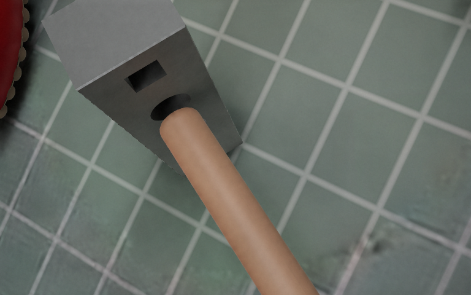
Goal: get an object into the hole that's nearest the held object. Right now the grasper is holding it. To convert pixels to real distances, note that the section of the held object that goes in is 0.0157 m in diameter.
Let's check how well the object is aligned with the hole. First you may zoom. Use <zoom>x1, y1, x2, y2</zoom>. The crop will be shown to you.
<zoom>70, 30, 300, 260</zoom>
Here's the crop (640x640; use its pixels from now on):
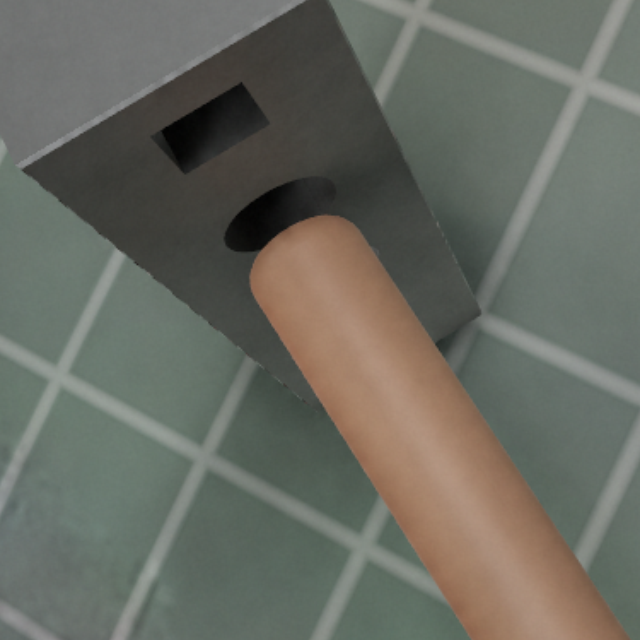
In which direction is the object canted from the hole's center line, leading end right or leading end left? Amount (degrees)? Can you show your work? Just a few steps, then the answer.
Leading end at (292, 241)
50 mm back along its center line: (507, 573)
If it were straight, that would be at (486, 585)
The difference has a component of 24.0 px right
At about 8.51 px/mm, that's 24.0 / 8.51 = 2.8 mm
Its rear end leans asin(2.8 / 50) = 3° that way, so its leading end points left
=> Left, 3 degrees
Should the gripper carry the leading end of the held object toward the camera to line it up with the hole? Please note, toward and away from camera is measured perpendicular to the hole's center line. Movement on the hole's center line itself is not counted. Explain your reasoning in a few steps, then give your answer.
Leading end at (292, 241), hole at (280, 215)
Gap along the axis ≈ 5.9 mm
Pushed straight in, it lands at (272, 205)
Its miss has a component of 13.2 px toward the camera
Scale that way ≈ 3.24 px/mm
Offset = 13.2 / 3.24 = 4.1 mm
=> No
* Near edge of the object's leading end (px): (282, 222)
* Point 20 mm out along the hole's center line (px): (351, 340)
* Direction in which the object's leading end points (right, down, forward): [-0.54, -0.80, 0.27]
